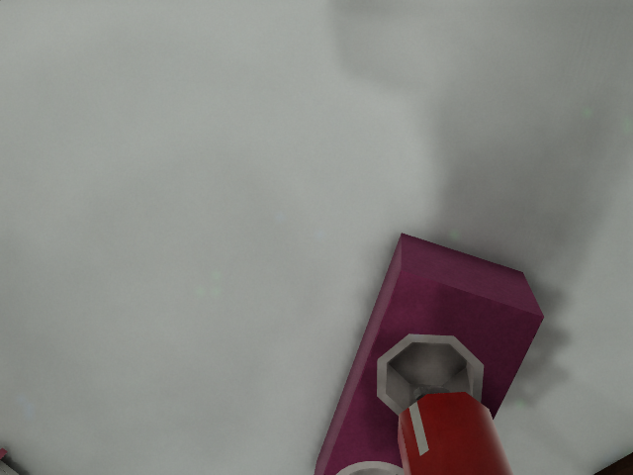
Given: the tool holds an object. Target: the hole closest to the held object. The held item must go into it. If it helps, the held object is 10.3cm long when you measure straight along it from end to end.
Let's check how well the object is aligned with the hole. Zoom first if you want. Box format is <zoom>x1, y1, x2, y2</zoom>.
<zoom>320, 245, 550, 475</zoom>
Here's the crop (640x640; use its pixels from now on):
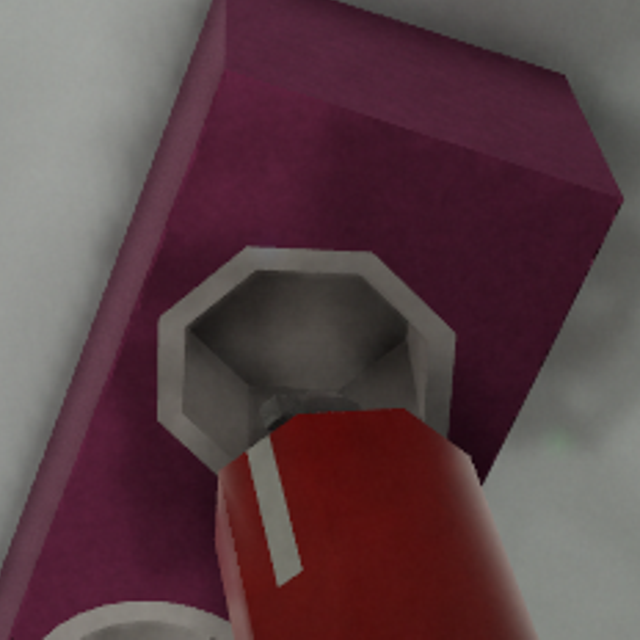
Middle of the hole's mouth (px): (303, 377)
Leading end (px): (316, 415)
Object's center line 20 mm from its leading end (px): (348, 526)
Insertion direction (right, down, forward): [0.14, -0.33, 0.93]
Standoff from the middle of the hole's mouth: 2.2 mm
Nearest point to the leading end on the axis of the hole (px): (303, 386)
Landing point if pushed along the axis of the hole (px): (315, 406)
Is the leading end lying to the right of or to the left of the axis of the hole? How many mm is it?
1.5 mm right
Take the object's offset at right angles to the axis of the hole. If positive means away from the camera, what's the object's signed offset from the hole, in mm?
+4.9 mm
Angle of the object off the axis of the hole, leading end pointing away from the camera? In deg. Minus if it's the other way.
-13.6
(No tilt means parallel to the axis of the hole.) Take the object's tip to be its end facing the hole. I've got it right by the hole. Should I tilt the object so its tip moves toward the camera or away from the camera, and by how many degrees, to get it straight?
Tip away from the camera, 13.6°
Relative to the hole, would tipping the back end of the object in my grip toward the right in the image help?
No
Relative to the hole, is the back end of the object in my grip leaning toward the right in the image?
Yes
